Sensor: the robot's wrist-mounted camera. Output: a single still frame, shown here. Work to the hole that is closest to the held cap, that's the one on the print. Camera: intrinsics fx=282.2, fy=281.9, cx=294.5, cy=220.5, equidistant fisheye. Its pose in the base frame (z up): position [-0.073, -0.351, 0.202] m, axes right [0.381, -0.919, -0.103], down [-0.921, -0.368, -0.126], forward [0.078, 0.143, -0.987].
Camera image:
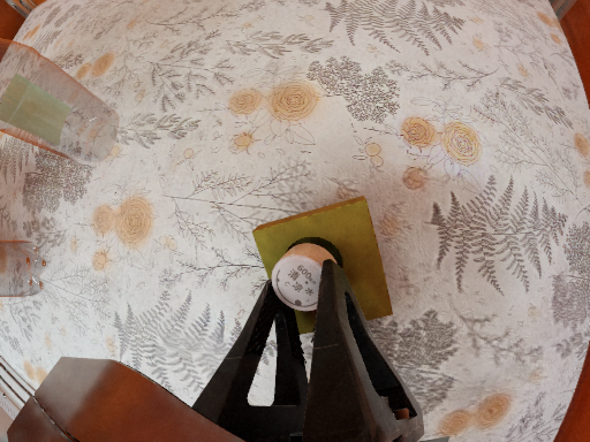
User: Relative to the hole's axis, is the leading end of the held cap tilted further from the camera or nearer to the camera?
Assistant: Nearer

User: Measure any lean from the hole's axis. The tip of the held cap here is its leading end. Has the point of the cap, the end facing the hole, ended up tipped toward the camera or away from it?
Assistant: Toward the camera

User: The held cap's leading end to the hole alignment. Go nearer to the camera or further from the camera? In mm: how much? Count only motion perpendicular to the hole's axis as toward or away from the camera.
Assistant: Nearer, 1.8 mm

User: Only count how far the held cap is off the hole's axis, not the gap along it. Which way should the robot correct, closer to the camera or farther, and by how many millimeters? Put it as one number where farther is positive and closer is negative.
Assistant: -1.8 mm

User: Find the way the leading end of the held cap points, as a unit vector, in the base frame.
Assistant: [0.43, -0.11, -0.90]

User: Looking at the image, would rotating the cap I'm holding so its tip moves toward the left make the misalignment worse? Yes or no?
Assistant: No

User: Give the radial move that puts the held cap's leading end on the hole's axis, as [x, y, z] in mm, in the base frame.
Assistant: [1.8, -0.4, 0.6]
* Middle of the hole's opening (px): (312, 265)
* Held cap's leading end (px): (310, 271)
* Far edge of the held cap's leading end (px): (304, 295)
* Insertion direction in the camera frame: [0.15, -0.22, 0.96]
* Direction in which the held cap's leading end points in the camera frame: [0.36, -0.24, 0.90]
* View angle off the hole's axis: 22°
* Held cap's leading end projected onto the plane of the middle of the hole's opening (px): (310, 268)
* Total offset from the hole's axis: 1.9 mm
